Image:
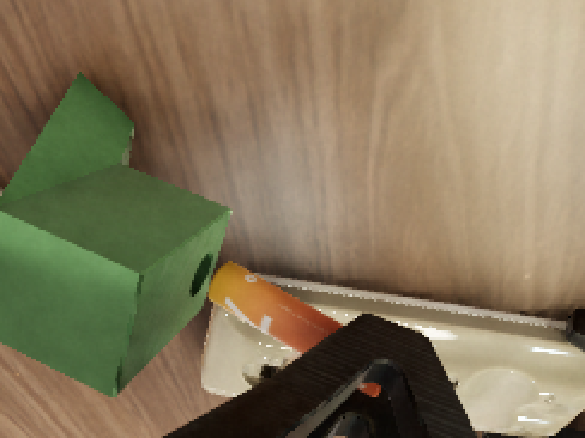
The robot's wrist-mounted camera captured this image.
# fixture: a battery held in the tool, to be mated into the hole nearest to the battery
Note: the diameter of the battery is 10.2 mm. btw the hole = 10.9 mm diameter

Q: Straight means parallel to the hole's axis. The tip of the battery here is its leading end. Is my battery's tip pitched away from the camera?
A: Yes.

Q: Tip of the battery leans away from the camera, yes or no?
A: Yes

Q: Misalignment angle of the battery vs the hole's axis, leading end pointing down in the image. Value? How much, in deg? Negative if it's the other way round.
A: -6.1

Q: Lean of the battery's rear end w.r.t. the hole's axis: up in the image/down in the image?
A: Down

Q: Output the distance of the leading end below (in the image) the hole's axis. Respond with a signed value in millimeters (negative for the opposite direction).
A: 0

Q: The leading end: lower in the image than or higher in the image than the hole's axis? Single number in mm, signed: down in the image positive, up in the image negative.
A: 0
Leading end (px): [219, 280]
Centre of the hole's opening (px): [201, 274]
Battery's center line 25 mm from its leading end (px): [313, 334]
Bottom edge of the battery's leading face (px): [208, 299]
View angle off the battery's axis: 70.7 degrees
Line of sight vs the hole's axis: 76.0 degrees
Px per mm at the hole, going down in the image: 4.5
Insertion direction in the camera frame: [-0.90, -0.41, 0.17]
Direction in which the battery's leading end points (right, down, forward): [-0.82, -0.49, 0.29]
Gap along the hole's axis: 4 mm
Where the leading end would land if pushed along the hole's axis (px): [205, 273]
